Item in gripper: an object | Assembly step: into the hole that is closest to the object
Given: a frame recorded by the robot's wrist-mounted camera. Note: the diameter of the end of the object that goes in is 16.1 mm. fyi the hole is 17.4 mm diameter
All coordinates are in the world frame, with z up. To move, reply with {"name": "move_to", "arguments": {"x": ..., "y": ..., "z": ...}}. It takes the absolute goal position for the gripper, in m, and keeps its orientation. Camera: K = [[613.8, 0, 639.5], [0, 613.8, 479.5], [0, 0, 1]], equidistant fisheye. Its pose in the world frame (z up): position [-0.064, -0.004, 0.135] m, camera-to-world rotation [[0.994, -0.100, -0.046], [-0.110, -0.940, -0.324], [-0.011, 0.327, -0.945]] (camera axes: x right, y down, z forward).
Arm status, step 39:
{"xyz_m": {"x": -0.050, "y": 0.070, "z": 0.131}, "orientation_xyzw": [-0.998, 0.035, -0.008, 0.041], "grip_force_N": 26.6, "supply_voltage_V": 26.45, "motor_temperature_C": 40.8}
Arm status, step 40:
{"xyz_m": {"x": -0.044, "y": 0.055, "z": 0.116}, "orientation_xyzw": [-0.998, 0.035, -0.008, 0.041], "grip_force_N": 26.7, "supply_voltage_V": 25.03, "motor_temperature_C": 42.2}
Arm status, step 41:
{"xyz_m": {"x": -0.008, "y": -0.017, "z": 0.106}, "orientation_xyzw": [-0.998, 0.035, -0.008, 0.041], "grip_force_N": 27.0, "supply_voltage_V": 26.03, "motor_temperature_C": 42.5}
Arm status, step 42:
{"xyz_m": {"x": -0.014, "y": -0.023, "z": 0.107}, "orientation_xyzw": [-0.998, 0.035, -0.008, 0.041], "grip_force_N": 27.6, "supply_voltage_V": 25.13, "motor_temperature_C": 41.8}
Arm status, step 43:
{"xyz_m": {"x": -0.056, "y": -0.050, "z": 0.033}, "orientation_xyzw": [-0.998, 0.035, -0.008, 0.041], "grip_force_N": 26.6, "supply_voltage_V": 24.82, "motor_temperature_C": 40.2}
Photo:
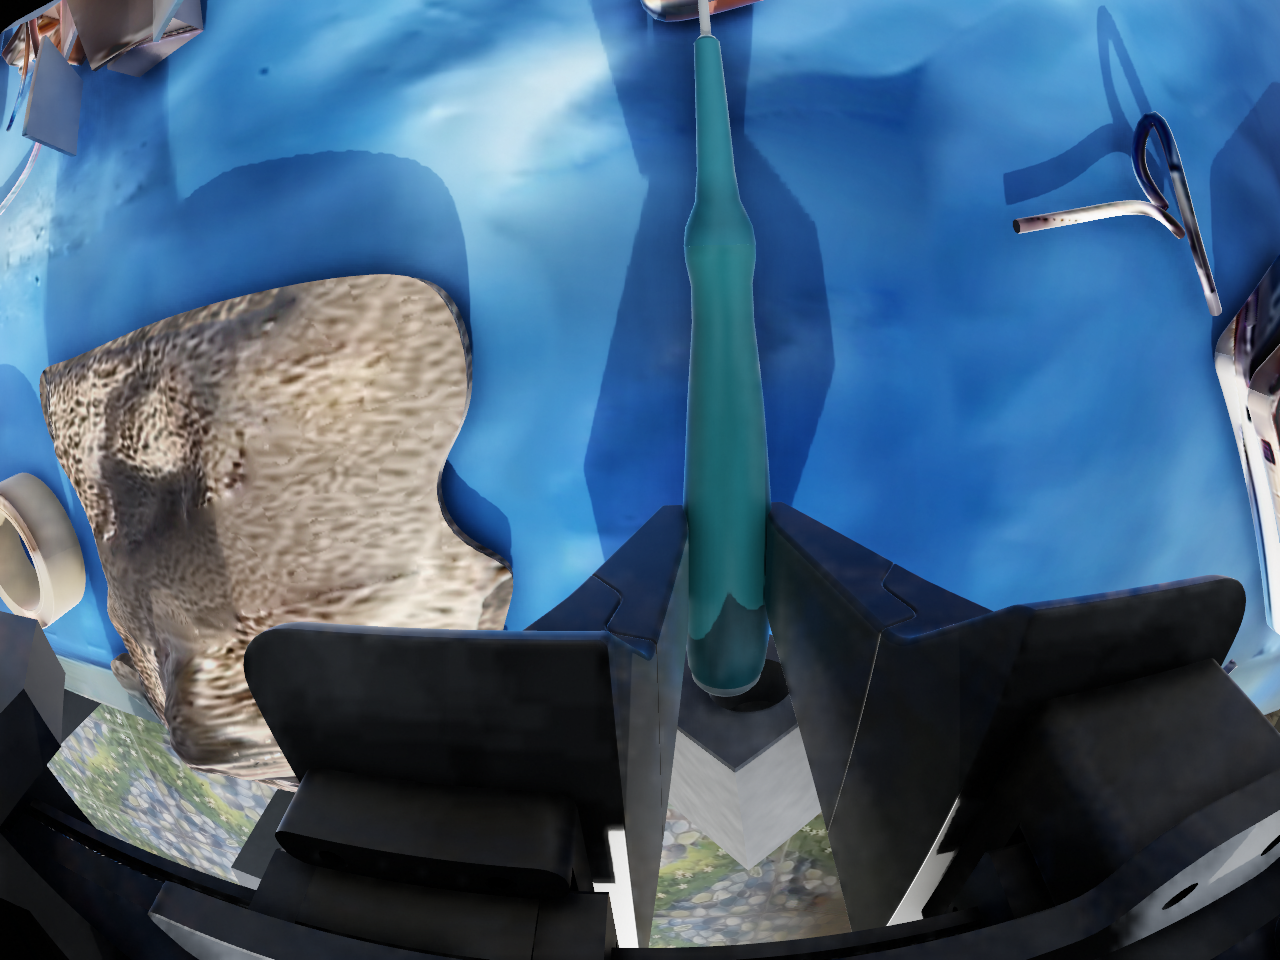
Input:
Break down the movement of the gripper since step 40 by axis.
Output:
{"x": -0.012, "y": -0.105, "z": -0.083}

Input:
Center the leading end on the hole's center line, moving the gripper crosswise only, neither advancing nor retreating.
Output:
{"name": "move_to", "arguments": {"x": -0.051, "y": -0.050, "z": 0.032}}
